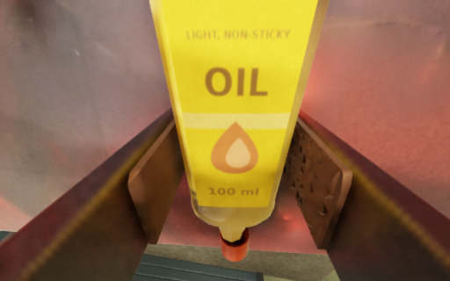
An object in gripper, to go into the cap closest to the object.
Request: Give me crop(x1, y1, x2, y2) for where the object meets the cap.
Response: crop(170, 160, 280, 270)
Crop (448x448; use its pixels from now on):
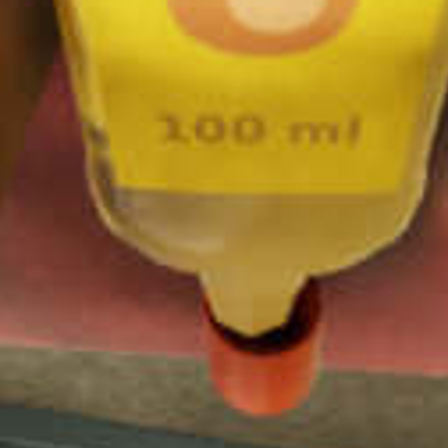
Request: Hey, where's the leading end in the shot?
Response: x=250, y=286
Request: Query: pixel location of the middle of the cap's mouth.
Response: x=262, y=297
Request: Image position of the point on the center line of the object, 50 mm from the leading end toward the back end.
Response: x=255, y=98
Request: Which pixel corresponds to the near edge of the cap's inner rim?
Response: x=262, y=349
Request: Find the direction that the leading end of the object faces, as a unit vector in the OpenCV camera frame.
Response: [0.01, 0.77, 0.63]
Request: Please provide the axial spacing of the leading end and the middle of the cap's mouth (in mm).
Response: 2.7 mm
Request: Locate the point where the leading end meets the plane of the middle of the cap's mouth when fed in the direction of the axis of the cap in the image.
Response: x=250, y=296
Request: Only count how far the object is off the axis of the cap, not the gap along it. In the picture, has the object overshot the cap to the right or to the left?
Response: It has overshot to the left.
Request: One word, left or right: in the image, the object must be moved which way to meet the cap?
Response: right
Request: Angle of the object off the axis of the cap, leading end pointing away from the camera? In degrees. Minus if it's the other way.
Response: 7.2
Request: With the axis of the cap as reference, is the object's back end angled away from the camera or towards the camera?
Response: towards
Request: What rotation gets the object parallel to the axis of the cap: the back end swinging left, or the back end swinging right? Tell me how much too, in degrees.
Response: left, 0.8°
